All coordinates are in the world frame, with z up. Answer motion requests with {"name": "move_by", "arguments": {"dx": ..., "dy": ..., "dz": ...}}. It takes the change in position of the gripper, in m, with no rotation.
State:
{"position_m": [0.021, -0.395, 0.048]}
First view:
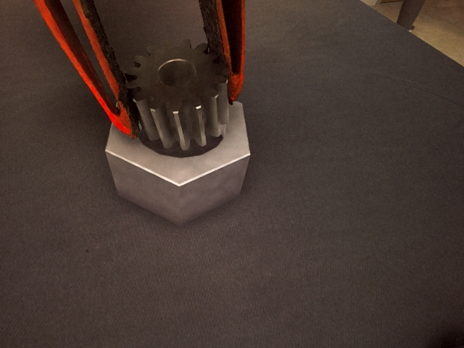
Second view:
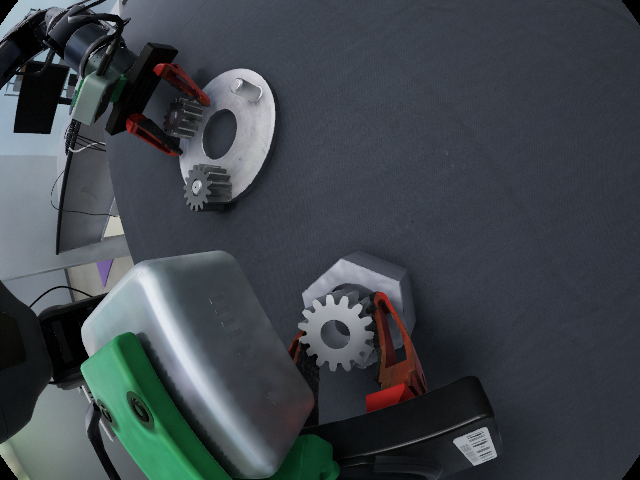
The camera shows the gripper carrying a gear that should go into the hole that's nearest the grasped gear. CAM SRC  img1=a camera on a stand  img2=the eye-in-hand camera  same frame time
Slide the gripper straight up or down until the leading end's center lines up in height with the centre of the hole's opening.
{"name": "move_by", "arguments": {"dx": 0.000, "dy": 0.000, "dz": -0.005}}
